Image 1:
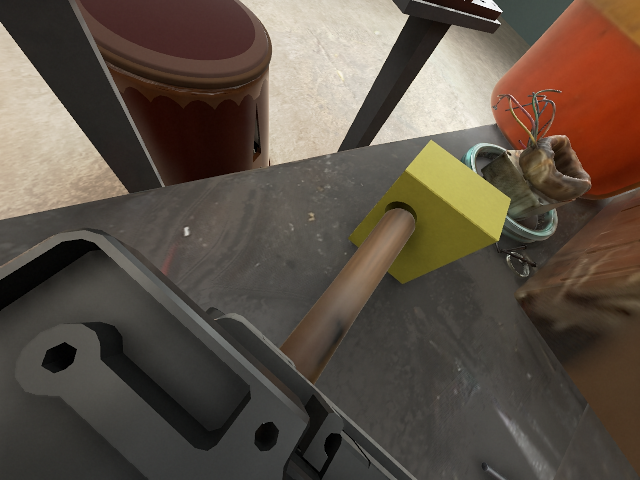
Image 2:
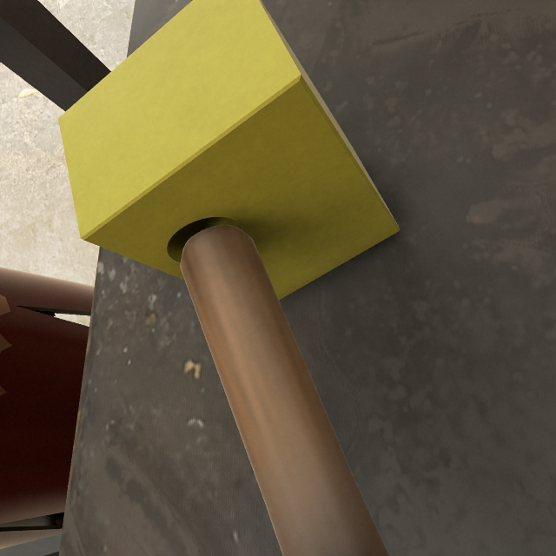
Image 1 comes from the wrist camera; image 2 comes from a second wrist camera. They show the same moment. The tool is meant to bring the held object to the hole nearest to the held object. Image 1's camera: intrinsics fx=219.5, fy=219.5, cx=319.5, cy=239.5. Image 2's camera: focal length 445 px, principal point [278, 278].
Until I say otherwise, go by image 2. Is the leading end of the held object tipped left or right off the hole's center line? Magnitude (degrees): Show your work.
Leading end at [212, 241]
50 mm back along its center line: [277, 407]
If it were straight, that would be at [270, 408]
The difference has a component of 7.1 px right
At about 4.14 px/mm, that's 7.1 / 4.14 = 1.7 mm
Its back end leans asin(1.7 / 50) = 2° that way, so its leading end points left
Answer: left, 2 degrees
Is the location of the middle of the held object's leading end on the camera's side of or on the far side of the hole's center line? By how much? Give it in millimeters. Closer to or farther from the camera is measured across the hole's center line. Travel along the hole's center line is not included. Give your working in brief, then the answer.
Image 2: leading end at [212, 241], hole at [206, 242]
Image 1: leading end at [402, 218], hole at [400, 215]
Let g be the gap along the axis, d the offset away from image 2's camera, and s the offset to the right in image 2
s ≈ 1.7 mm
In image 2 it looks 0.3 mm out along the axis: 0.84 g + 0.54 d = 0.3
In image 1 it looks 2.2 mm across the axis (right is positive): -0.58 d + 0.81 s = 2.2
Solving: g = 1.3 mm, d = -1.4 mm
Answer: camera's side, 1.4 mm
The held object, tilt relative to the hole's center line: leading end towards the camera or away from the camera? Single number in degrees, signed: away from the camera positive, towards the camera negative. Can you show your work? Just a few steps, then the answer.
Leading end at [212, 241]
50 mm back along its center line: [277, 407]
If it were straight, that would be at [270, 408]
The difference has a component of 2.5 px away from the camera
At about 0.79 px/mm, that's 2.5 / 0.79 = 3.2 mm
Its back end leans asin(3.2 / 50) = 4° that way, so its leading end points towards the camera
Answer: -4
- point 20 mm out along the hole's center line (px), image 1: [387, 233]
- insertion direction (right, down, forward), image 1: [0.59, -0.63, 0.50]
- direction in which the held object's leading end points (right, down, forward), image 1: [0.61, -0.66, 0.44]
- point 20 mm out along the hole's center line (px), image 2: [226, 301]
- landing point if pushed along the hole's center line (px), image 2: [211, 237]
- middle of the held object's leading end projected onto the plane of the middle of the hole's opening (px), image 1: [402, 217]
